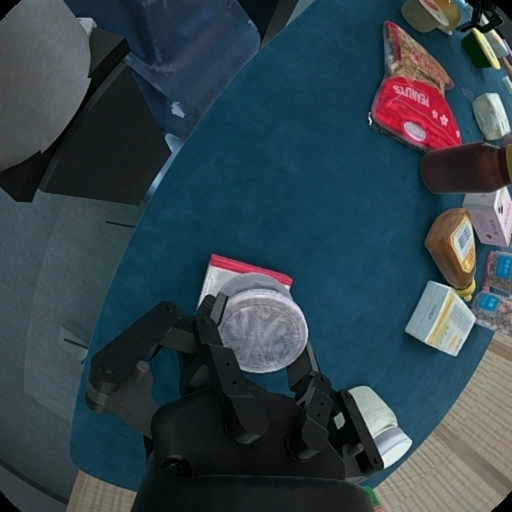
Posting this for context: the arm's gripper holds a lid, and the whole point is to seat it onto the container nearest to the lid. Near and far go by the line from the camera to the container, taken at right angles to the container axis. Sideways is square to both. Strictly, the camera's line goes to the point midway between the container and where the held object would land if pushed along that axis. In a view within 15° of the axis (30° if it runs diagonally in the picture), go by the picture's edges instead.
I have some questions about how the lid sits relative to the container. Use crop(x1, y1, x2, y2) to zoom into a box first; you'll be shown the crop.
crop(200, 220, 340, 360)
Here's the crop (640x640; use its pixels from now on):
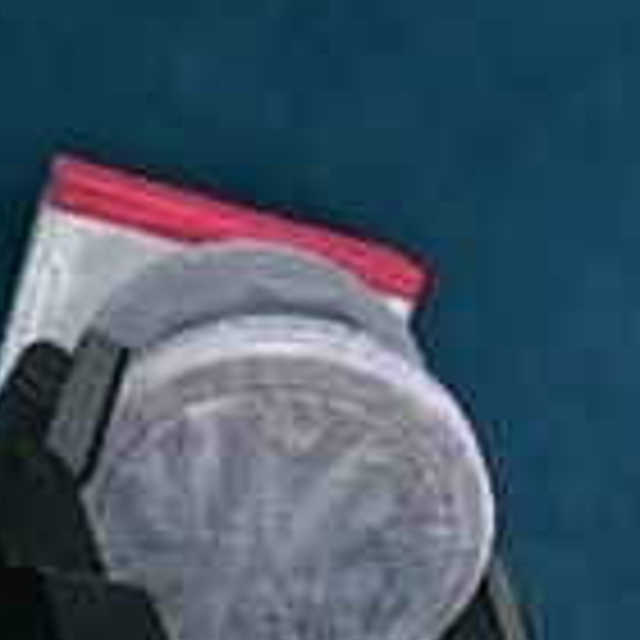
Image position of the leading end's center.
[274, 506]
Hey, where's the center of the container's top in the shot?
[260, 457]
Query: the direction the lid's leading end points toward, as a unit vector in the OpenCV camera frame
[0.02, -0.26, 0.97]
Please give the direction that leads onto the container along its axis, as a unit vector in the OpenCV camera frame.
[-0.20, -0.16, 0.97]
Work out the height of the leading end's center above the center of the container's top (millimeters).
9 mm
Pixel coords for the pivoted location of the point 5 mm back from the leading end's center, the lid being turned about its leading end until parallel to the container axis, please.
[282, 521]
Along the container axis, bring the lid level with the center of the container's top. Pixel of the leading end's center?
[262, 480]
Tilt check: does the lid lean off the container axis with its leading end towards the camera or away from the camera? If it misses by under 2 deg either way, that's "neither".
neither
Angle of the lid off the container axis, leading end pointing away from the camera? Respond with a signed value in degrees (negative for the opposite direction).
0
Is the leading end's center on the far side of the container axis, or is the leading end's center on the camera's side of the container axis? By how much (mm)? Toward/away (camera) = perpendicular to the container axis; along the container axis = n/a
far side, 4 mm
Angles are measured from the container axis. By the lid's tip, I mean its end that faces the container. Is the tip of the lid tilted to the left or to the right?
The tip is tilted to the right.
